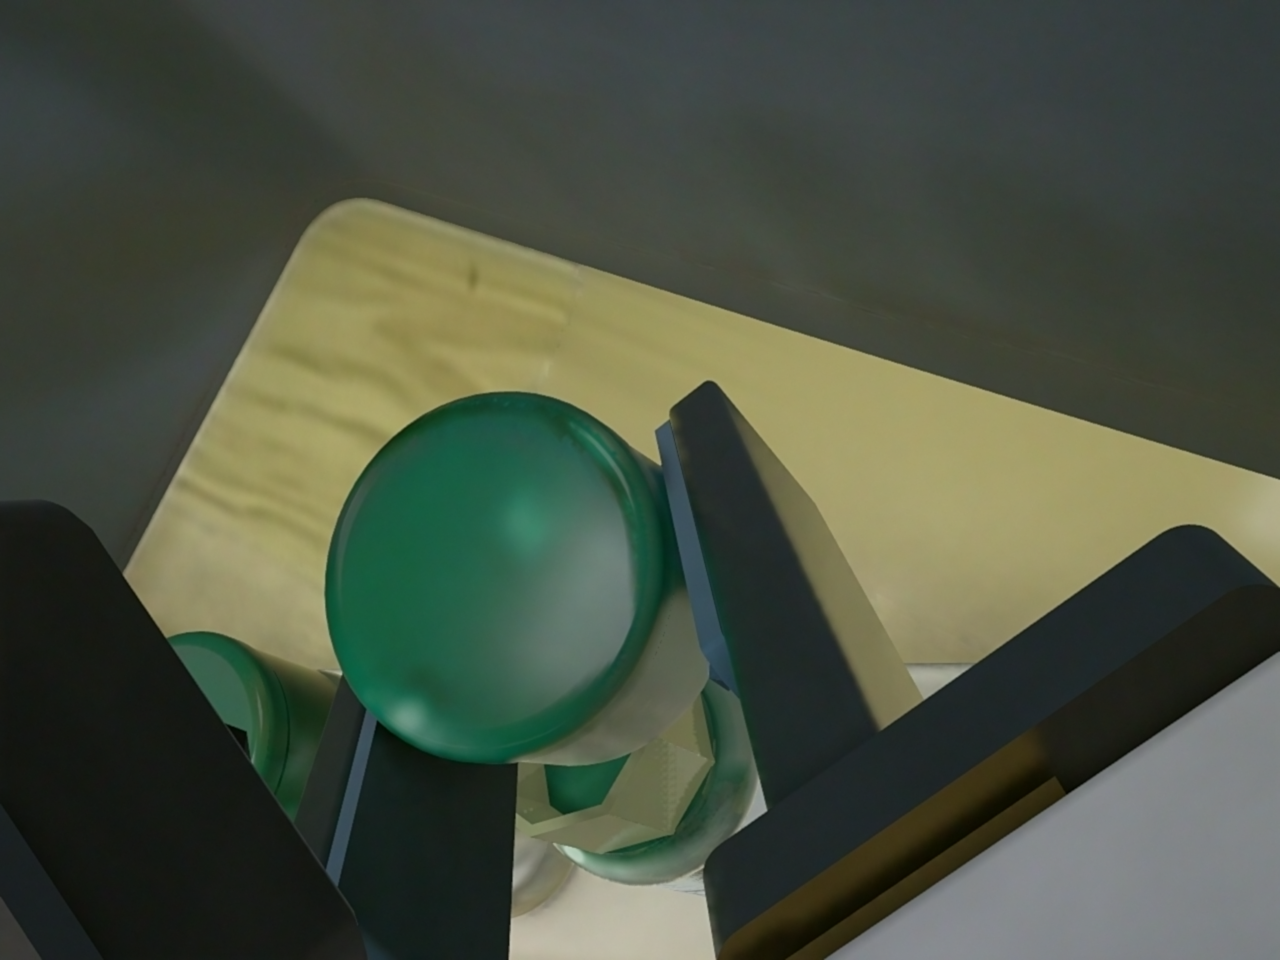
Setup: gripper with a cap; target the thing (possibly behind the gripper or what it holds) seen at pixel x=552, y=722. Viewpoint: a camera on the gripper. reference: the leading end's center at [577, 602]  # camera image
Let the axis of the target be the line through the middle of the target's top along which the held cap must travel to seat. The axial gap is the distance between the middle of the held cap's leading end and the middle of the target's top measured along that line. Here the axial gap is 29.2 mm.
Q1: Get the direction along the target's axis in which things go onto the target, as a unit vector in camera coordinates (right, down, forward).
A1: [0.43, 0.33, 0.84]
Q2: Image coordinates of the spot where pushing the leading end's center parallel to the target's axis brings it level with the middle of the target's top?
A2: [686, 662]
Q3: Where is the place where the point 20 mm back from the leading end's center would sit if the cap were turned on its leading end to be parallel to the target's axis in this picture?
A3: [480, 548]
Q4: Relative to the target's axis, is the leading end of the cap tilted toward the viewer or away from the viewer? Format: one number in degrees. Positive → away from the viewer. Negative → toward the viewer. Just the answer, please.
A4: +8
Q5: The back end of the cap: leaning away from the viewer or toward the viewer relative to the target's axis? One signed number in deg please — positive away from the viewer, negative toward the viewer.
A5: -8
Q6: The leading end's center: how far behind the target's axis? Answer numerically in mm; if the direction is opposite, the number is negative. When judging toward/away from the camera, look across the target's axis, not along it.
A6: -14.1
